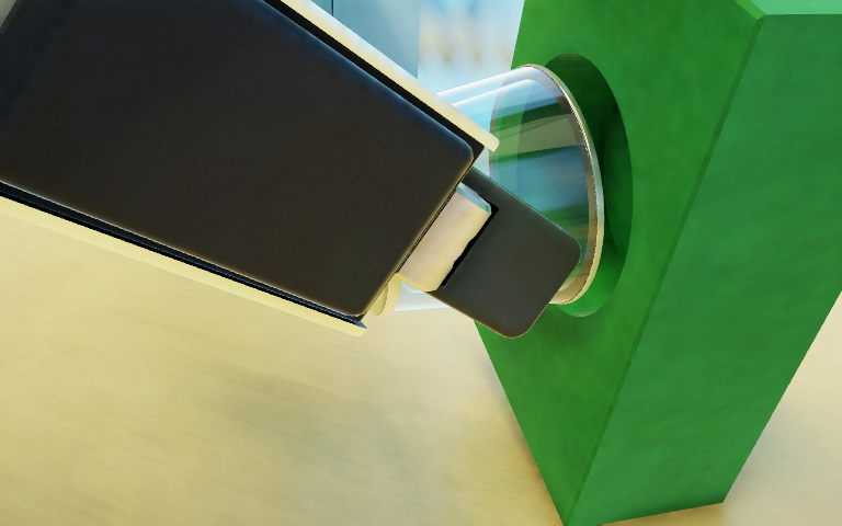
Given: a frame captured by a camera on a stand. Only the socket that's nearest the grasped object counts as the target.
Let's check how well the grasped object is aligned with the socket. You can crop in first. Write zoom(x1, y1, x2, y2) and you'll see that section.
zoom(322, 0, 842, 520)
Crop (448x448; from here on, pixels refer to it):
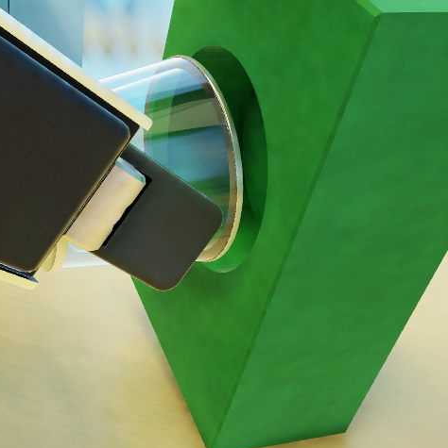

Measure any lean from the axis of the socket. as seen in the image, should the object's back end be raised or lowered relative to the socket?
it should be raised.

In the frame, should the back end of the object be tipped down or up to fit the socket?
up

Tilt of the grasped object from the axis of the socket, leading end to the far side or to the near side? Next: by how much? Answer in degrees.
Far side, 1°
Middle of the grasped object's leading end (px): (190, 159)
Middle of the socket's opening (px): (210, 160)
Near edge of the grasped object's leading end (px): (242, 155)
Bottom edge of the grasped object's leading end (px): (205, 260)
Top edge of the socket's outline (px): (204, 46)
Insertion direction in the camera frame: [0.96, -0.08, 0.27]
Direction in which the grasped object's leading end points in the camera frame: [0.94, -0.18, 0.29]
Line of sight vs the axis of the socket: 65°
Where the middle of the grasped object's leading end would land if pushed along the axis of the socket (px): (208, 158)
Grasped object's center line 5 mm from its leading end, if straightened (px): (171, 160)
